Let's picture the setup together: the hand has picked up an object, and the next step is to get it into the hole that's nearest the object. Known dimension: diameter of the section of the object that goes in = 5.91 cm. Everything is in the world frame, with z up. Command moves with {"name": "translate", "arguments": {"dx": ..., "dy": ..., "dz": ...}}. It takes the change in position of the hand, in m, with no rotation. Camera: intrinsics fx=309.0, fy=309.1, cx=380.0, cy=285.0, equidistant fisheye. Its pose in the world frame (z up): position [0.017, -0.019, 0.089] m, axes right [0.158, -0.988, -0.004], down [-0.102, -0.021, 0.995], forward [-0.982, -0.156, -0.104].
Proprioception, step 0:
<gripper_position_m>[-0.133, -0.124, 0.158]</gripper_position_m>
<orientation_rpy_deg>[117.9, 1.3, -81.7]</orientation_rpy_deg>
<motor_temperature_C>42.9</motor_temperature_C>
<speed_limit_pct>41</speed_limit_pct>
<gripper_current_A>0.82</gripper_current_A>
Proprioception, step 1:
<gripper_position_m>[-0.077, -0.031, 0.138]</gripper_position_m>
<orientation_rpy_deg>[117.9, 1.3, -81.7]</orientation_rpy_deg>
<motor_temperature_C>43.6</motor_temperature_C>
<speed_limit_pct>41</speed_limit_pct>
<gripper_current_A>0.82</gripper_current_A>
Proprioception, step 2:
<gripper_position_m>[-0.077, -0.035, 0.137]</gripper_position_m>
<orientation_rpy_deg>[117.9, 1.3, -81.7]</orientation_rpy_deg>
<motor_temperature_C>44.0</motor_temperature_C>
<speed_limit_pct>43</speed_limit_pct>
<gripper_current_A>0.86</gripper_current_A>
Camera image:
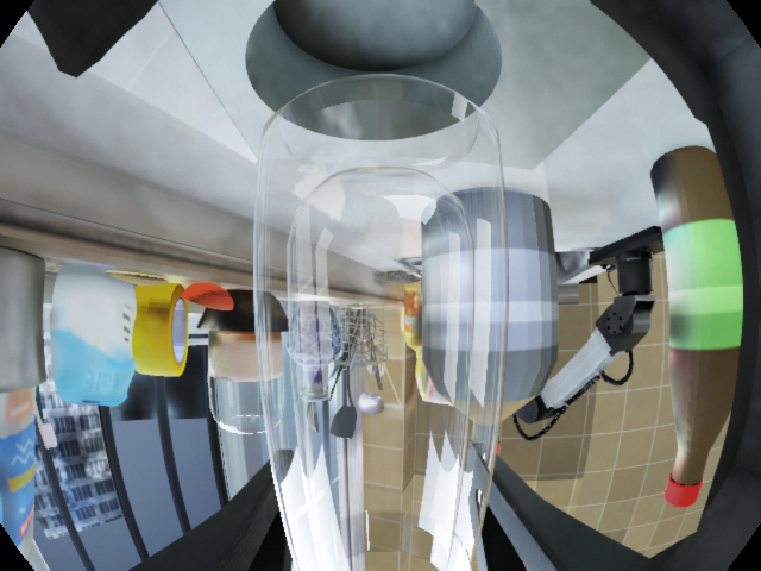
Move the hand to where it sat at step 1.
{"name": "translate", "arguments": {"dx": 0.000, "dy": 0.004, "dz": 0.001}}
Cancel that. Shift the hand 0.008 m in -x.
{"name": "translate", "arguments": {"dx": -0.008, "dy": 0.000, "dz": 0.000}}
